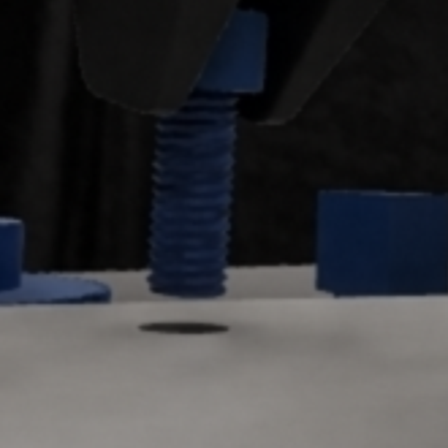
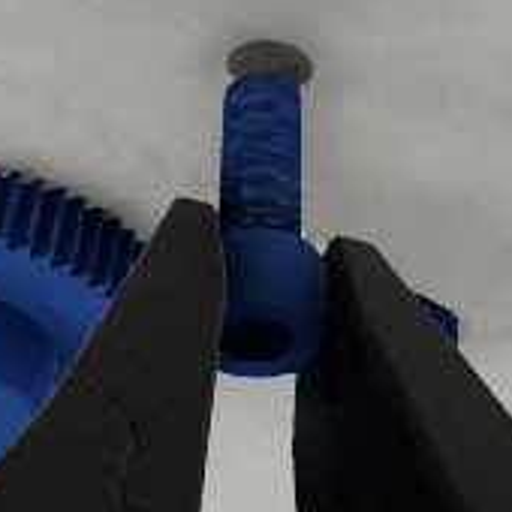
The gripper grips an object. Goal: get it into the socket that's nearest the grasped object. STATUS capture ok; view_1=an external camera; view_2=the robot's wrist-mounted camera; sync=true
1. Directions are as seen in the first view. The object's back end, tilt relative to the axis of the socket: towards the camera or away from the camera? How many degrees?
5.6° towards
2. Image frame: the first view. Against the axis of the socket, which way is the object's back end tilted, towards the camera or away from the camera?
towards
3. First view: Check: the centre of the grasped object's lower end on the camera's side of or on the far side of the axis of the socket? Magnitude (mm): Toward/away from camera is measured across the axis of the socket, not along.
0 mm
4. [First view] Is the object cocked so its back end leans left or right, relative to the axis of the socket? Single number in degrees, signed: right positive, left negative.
2.3
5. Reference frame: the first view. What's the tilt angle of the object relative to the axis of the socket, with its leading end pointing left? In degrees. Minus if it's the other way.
2.3
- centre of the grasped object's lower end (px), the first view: (185, 289)
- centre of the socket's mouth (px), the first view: (184, 327)
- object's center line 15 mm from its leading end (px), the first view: (196, 139)
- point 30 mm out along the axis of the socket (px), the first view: (193, 27)
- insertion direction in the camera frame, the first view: [-0.02, 0.99, -0.12]
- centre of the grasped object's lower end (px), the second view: (262, 96)
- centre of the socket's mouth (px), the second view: (269, 67)
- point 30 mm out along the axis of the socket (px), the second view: (241, 334)
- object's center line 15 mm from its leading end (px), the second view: (259, 218)
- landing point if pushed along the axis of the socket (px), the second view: (265, 68)
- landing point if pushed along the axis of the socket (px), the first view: (184, 326)
